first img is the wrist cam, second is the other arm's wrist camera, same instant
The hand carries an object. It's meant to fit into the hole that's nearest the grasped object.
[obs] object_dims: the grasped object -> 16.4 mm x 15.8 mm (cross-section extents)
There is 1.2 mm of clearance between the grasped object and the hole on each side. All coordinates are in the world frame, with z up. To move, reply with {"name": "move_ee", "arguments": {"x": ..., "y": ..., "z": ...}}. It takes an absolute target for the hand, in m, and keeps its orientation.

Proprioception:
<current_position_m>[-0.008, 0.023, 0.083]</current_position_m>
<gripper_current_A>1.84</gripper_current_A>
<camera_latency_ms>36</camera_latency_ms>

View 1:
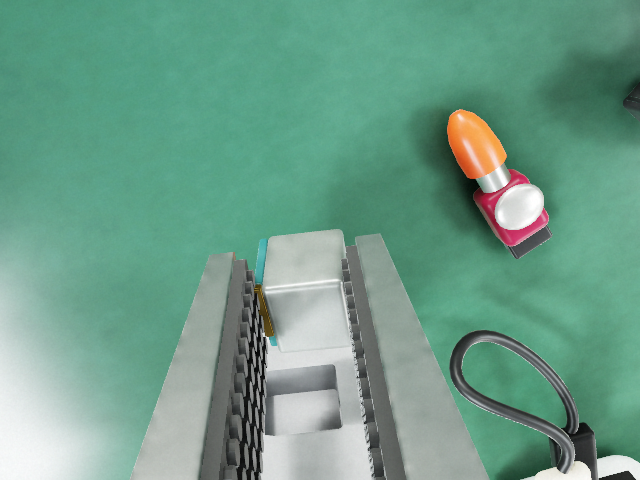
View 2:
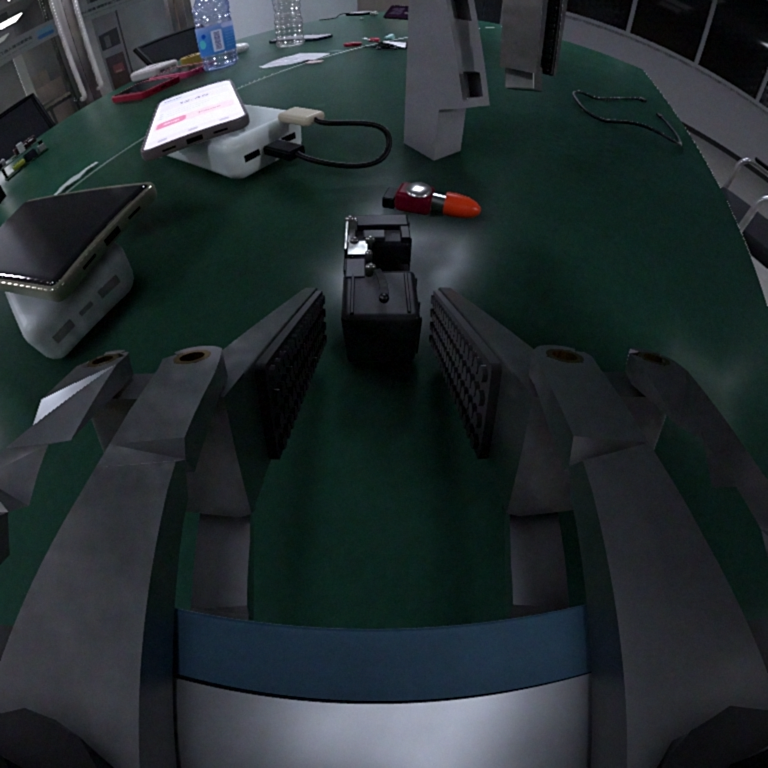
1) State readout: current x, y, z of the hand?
[-0.008, 0.023, 0.083]
